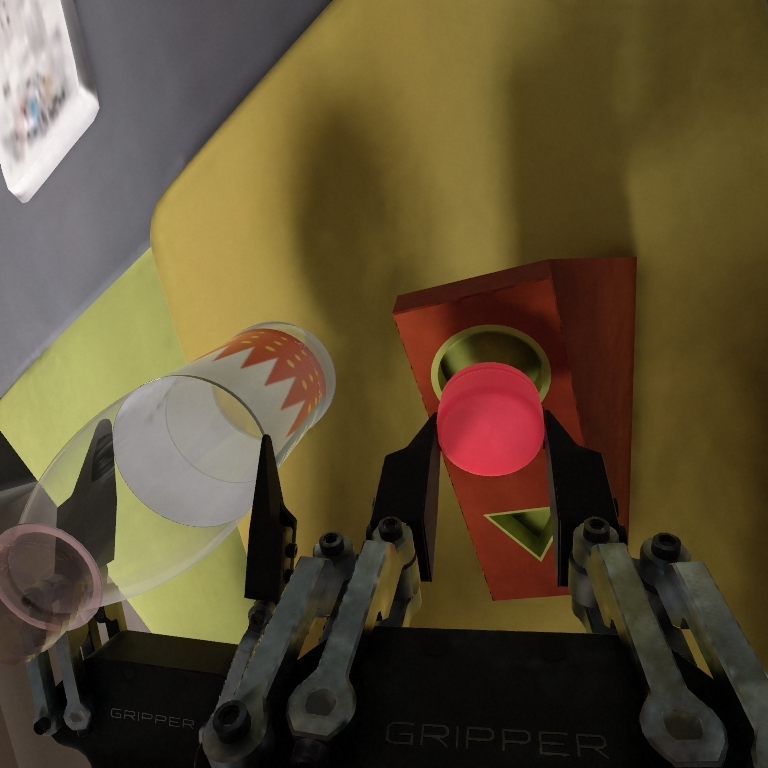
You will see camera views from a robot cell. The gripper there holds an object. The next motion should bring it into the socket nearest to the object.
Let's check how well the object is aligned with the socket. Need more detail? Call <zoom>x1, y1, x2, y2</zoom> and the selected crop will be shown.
<zoom>370, 280, 570, 480</zoom>
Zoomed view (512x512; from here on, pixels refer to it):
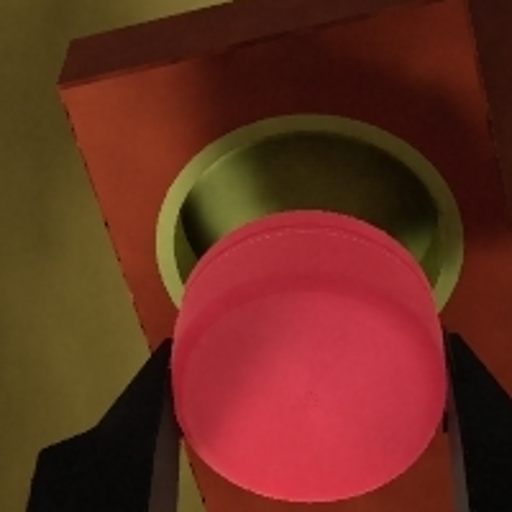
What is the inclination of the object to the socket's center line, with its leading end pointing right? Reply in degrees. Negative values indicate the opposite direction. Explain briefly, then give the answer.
Leading end at (306, 321)
10 mm back along its center line: (306, 364)
If it were straight, that would be at (305, 369)
The difference has a component of 0.4 px right
At about 8.45 px/mm, that's 0.4 / 8.45 = 0.0 mm
Its back end leans asin(0.0 / 10) = 0° that way
So: 0
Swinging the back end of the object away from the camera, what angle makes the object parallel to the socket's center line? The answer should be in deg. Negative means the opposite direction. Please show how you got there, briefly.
If it were straight, the object would be seen about 35° from end-on
It's seen about 31° from end-on
Its back end leans 35 - 31 = 4° towards the camera, so its leading end points away from the camera
So: 4
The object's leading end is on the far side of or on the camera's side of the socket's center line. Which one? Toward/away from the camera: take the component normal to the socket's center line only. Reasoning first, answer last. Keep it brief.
Leading end at (306, 321), socket at (307, 249)
Gap along the axis ≈ 13.6 mm
Pushed straight in, it lands at (307, 263)
Its miss has a component of 14.0 px away from the camera
Scale that way ≈ 6.37 px/mm
Offset = 14.0 / 6.37 = 2.2 mm
So: Far side
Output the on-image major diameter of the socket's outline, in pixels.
271
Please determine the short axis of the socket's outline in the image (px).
225
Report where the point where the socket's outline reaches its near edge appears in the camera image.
(309, 130)
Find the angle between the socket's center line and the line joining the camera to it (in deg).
32
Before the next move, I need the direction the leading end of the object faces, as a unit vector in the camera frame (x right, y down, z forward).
[0.16, -0.48, 0.86]
